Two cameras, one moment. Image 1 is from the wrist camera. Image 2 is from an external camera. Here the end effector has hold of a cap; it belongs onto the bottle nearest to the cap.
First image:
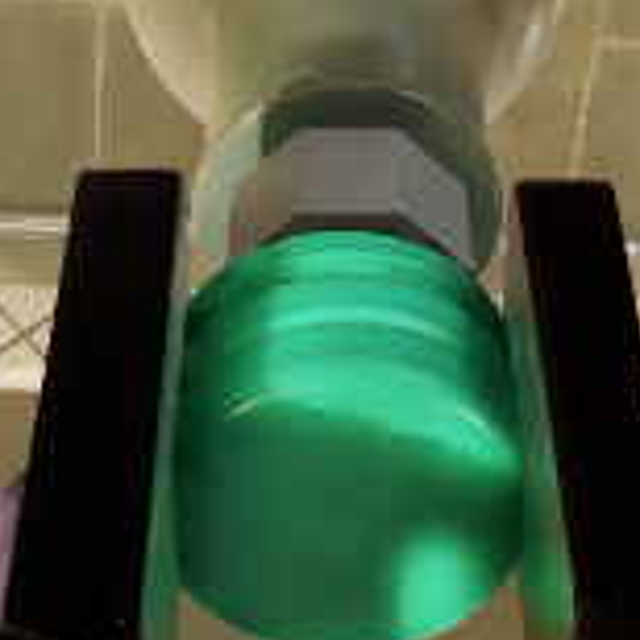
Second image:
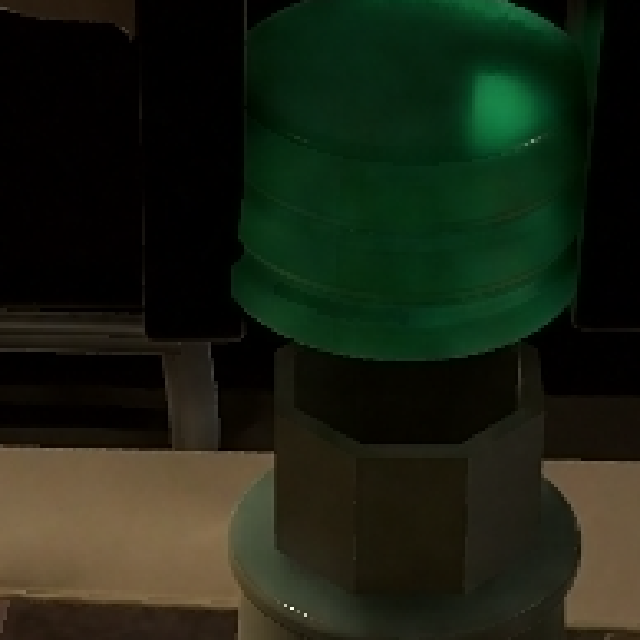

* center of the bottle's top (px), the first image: (348, 316)
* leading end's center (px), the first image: (339, 372)
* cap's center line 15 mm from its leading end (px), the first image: (344, 521)
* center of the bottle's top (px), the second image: (407, 381)
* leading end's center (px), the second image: (398, 262)
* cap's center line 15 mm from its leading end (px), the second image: (408, 72)
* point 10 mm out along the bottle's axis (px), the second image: (410, 260)
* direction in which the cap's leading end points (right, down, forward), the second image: [0.04, 0.80, 0.60]
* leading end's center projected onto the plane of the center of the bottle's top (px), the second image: (396, 368)
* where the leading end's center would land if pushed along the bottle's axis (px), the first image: (339, 298)
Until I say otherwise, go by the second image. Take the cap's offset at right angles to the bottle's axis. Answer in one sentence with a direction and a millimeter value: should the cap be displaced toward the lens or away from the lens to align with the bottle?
It should be displaced 2 mm toward the lens.
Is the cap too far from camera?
Yes
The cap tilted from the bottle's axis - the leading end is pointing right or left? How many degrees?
left, 1.3°
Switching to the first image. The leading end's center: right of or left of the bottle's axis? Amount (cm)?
left, 0.1 cm
